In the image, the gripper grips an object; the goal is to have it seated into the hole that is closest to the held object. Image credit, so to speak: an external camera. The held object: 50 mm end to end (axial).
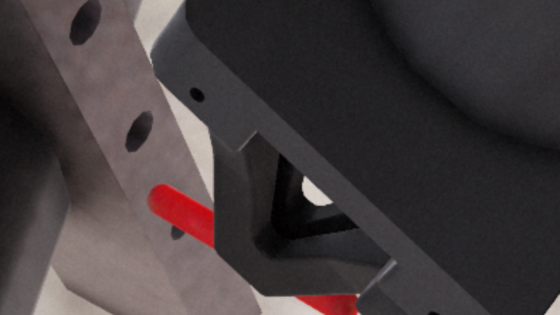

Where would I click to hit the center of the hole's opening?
(139,131)
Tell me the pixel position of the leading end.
(152,193)
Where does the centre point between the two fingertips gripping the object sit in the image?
(253,257)
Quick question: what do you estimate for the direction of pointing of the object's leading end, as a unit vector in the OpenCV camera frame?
[-0.82, -0.46, 0.35]
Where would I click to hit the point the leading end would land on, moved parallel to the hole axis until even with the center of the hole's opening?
(119,176)
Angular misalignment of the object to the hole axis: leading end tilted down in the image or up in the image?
up
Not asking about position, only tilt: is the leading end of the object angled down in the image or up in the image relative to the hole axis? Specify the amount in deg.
3 deg up
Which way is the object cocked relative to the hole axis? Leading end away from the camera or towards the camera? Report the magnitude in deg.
3 deg away
